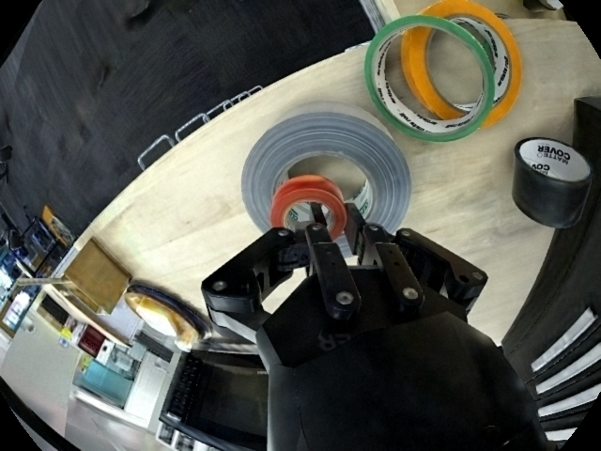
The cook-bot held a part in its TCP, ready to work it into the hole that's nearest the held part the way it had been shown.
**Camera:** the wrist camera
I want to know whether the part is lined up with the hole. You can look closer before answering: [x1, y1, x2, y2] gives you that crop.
[180, 80, 390, 290]
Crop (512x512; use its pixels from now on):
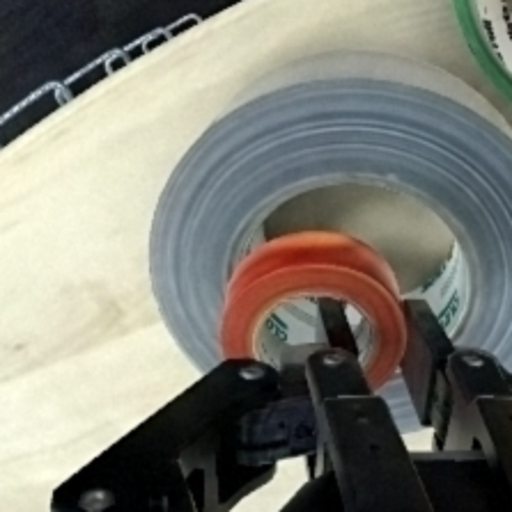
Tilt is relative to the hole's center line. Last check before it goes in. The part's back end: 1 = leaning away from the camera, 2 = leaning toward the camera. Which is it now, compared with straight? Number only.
2
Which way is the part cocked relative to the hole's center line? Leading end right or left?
Left
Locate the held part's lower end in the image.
[312, 307]
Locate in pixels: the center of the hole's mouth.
[352, 291]
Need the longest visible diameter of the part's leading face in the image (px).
173
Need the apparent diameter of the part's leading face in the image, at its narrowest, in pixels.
142
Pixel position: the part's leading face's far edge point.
[305, 373]
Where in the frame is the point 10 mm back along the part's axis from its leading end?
[314, 326]
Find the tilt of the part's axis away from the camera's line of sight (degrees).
34
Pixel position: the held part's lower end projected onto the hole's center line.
[350, 310]
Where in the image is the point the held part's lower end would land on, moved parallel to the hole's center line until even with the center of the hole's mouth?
[316, 288]
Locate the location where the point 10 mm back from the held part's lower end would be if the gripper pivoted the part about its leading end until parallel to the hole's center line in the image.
[309, 326]
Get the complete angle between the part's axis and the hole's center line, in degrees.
9
